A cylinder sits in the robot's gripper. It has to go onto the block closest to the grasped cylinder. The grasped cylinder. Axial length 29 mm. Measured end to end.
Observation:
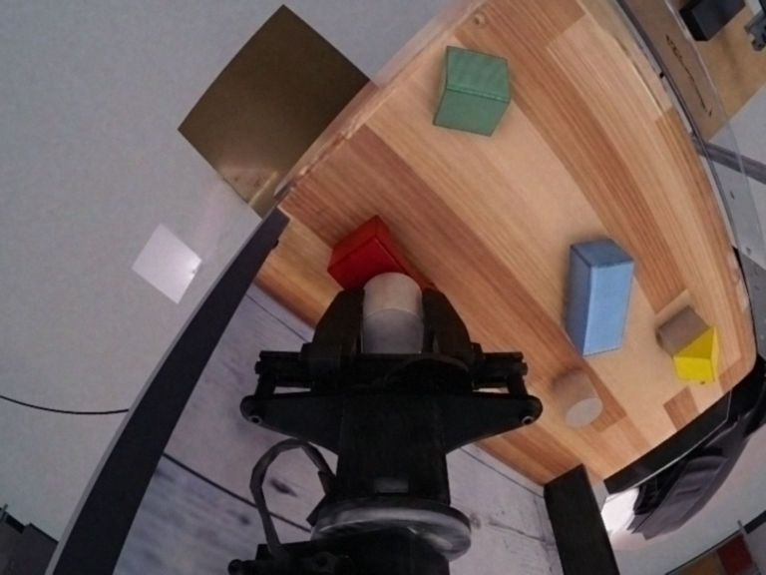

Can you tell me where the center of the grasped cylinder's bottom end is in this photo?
(391, 298)
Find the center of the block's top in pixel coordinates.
(390, 299)
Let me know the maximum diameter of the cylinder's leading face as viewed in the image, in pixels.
61
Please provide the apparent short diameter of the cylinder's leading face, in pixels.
52
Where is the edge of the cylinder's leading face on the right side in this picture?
(422, 298)
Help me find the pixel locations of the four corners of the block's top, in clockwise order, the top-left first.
(325, 271), (375, 234), (450, 324), (402, 353)
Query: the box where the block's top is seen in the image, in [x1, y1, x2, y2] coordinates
[325, 234, 450, 353]
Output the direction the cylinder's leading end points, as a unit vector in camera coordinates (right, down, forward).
[0.02, -0.51, 0.86]
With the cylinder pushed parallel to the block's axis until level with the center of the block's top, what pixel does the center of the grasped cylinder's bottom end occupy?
(391, 295)
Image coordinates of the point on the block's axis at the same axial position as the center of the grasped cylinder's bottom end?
(390, 302)
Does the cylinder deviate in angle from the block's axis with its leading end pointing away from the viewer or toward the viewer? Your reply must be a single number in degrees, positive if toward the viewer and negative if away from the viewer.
+1
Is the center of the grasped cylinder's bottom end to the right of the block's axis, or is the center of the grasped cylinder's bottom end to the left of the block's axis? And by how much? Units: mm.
1 mm right
